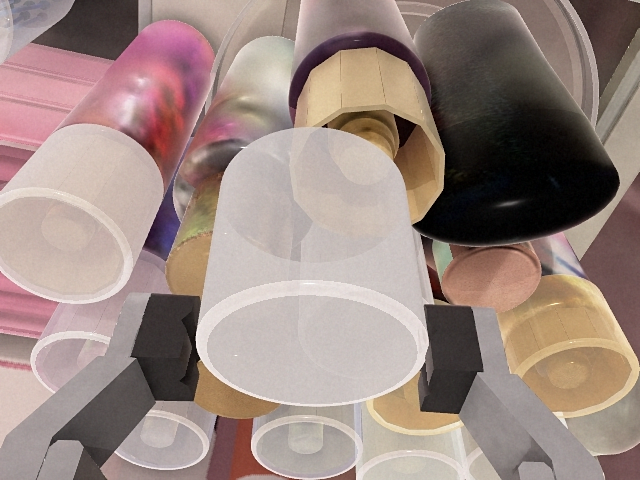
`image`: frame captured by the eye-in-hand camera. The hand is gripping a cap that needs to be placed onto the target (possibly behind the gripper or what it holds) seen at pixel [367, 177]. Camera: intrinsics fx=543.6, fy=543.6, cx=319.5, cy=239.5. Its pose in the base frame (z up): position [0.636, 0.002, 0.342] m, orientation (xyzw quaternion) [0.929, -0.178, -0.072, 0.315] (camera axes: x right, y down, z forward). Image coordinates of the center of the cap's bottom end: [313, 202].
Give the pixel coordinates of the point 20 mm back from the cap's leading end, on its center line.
[311, 261]

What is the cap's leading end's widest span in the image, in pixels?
186

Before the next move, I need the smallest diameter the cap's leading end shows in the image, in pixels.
135

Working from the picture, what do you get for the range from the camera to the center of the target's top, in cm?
15.1 cm

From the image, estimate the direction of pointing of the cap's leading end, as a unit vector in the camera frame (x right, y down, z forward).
[0.01, -0.74, 0.67]

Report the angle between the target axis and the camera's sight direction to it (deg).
31.3

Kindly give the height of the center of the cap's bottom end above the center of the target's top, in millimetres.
9.7

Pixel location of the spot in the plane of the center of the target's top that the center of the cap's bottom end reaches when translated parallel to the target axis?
[314, 183]

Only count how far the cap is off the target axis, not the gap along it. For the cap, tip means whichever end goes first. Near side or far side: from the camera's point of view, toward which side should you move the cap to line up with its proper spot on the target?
Near side

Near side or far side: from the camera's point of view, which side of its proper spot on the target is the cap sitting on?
Far side

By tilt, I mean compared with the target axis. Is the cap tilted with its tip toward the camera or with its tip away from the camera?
It's tilted 10.3° with its tip toward the camera.

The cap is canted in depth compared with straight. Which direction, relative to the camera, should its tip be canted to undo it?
Away from the camera

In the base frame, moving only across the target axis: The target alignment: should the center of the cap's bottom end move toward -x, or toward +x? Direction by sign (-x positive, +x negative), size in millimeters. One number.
-14.3

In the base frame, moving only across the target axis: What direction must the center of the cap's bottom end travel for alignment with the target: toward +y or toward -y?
-y

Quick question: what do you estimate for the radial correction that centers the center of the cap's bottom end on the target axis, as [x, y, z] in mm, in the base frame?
[14.3, -3.6, 0.0]

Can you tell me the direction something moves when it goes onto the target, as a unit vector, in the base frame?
[0.00, 0.00, -1.00]

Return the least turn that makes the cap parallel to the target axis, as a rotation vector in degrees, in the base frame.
[-10, 3, 0]

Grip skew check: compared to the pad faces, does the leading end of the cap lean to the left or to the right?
left
